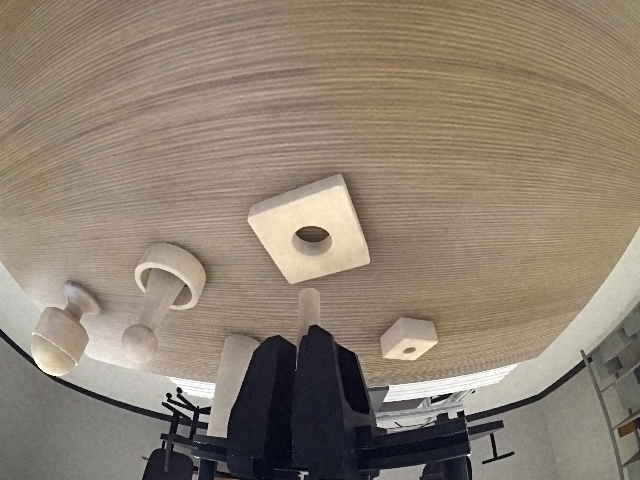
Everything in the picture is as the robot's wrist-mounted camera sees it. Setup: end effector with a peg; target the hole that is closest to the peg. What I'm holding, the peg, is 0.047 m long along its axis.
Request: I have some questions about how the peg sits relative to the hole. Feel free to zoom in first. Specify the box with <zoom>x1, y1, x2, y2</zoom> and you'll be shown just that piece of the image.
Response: <zoom>220, 200, 400, 380</zoom>
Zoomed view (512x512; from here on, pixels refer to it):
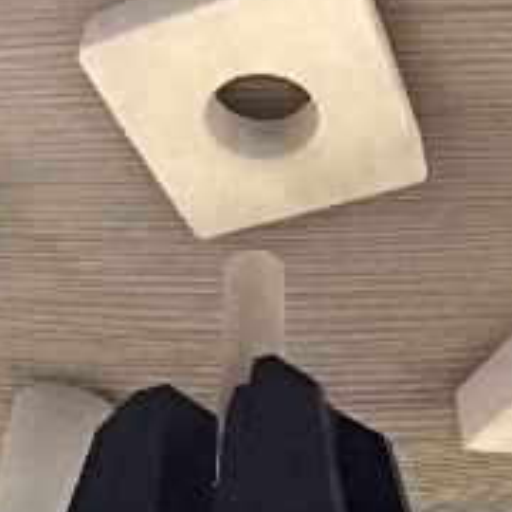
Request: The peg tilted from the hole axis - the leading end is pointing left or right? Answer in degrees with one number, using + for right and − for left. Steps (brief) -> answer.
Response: Leading end at (255, 264)
10 mm back along its center line: (254, 320)
If it were straight, that would be at (253, 318)
The difference has a component of 0.9 px right
At about 6.93 px/mm, that's 0.9 / 6.93 = 0.1 mm
Its back end leans asin(0.1 / 10) = 1° that way, so its leading end points left
Final answer: -1
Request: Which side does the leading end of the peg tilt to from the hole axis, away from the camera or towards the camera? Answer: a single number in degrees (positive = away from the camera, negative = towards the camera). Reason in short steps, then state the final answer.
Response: If it were straight, the peg would be seen about 51° from end-on
It's seen about 55° from end-on
Its back end leans 55 - 51 = 4° away from the camera, so its leading end points towards the camera
Final answer: -4
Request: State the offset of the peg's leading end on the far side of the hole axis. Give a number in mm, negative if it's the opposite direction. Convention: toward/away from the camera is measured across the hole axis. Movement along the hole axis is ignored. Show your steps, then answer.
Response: Leading end at (255, 264), hole at (261, 120)
Gap along the axis ≈ 17.0 mm
Pushed straight in, it lands at (258, 184)
Its miss has a component of 64.1 px away from the camera
Scale that way ≈ 4.51 px/mm
Offset = 64.1 / 4.51 = 14.2 mm
Final answer: 14.2
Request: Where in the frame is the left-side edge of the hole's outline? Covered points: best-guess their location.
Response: (204, 118)
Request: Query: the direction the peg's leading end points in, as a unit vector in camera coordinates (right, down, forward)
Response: [0.00, -0.70, 0.72]
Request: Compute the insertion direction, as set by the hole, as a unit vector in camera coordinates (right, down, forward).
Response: [0.01, -0.65, 0.76]
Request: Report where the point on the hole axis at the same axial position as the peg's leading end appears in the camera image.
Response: (258, 201)
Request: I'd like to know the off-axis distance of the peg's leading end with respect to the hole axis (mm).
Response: 14.2
